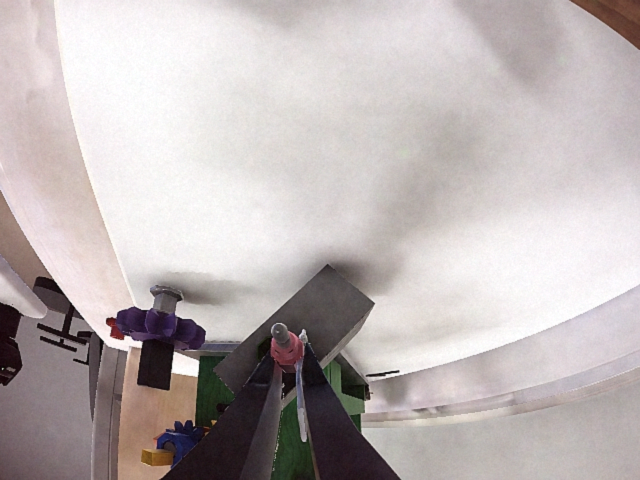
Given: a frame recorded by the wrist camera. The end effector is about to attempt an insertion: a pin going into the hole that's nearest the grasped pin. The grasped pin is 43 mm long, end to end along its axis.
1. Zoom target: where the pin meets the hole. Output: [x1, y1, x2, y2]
[240, 300, 360, 420]
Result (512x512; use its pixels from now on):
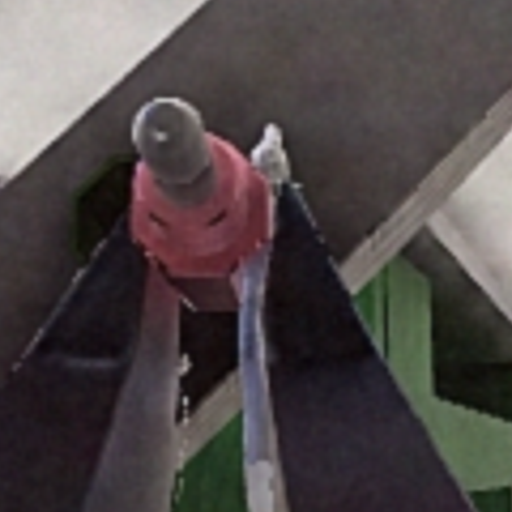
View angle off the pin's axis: 11°

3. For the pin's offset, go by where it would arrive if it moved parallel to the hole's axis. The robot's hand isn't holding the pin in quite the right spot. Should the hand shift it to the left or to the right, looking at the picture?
It should shift it to the left.

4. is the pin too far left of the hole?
no

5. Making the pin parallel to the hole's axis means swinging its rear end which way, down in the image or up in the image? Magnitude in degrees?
0°

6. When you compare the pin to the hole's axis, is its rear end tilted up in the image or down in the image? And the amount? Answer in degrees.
0°

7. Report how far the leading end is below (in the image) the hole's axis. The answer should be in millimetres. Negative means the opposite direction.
+3.0

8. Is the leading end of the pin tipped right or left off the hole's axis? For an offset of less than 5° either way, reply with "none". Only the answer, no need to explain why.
none
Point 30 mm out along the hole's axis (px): [95, 139]
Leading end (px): [219, 255]
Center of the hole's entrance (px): [142, 224]
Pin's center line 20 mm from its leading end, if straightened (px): [204, 208]
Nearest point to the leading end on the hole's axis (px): [139, 218]
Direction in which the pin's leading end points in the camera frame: [-0.01, 0.53, 0.85]
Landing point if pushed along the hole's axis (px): [221, 260]
